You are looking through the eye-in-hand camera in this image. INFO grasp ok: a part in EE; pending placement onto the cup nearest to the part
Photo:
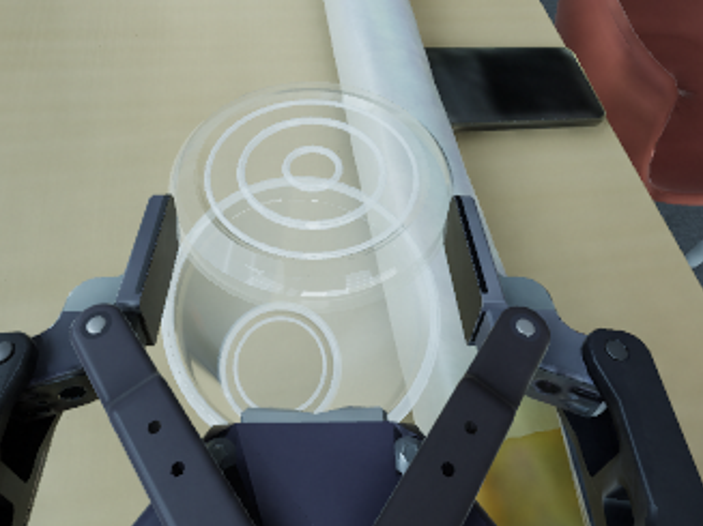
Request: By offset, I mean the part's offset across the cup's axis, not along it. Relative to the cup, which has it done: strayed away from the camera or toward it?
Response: away

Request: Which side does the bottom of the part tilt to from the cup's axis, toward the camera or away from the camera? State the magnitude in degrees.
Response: 11° toward

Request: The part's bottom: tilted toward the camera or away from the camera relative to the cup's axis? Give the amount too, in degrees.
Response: 11° toward

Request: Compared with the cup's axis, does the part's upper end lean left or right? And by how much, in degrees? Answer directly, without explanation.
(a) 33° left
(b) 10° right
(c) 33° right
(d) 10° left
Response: d

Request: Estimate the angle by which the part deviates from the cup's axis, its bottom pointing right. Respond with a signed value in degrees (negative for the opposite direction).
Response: +10
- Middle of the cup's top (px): (306, 296)
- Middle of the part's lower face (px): (312, 183)
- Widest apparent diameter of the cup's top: 287 px
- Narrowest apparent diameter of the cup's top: 277 px
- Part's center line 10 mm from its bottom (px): (312, 163)
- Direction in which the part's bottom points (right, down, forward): [-0.02, 0.73, 0.68]
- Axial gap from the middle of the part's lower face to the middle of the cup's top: 14.8 mm
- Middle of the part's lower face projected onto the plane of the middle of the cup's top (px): (307, 202)
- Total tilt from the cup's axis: 15°
